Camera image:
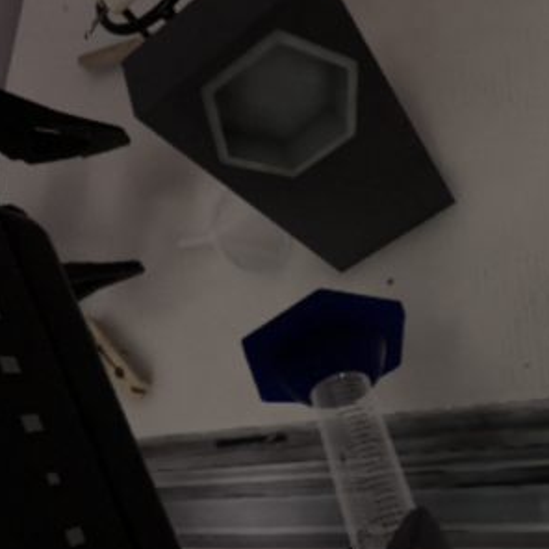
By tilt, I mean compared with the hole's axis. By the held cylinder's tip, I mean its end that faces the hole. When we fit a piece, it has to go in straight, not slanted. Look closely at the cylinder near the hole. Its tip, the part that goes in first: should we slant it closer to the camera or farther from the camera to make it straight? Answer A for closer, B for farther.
A
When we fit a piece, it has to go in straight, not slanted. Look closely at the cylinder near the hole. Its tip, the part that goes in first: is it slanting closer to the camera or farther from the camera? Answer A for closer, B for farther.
B
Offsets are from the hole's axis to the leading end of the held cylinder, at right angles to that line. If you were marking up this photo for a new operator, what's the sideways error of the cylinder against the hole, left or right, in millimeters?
Left, 18.0 mm
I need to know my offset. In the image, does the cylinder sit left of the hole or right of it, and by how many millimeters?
Left of it, 18.0 mm
